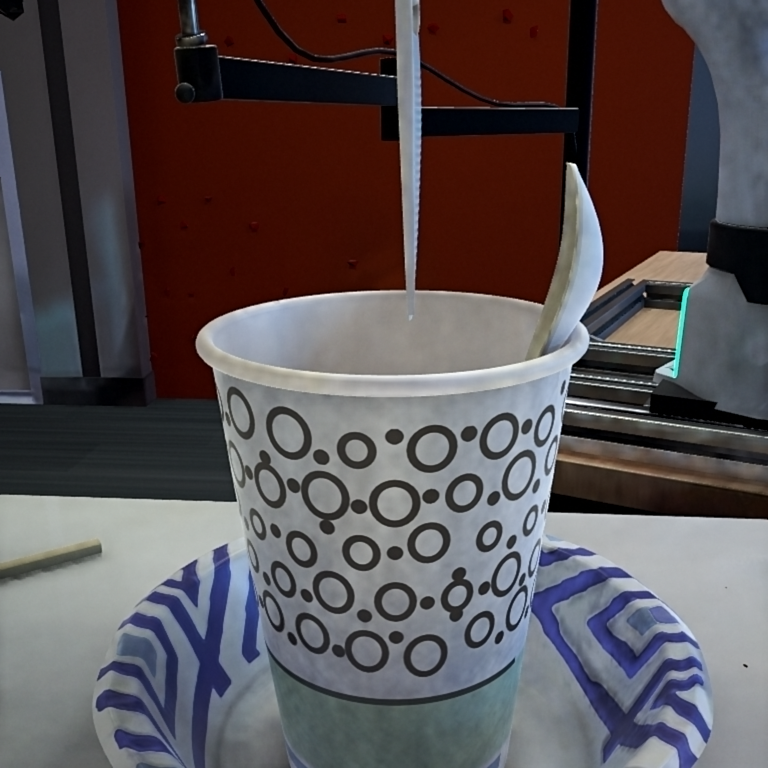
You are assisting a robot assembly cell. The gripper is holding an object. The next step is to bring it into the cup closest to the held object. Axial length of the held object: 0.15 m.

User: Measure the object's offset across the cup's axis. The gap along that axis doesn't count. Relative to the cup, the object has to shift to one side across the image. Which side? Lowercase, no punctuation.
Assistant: left

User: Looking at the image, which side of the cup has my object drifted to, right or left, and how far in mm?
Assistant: Right, 4.8 mm

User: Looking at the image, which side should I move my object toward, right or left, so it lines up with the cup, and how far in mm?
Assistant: Left, 4.8 mm
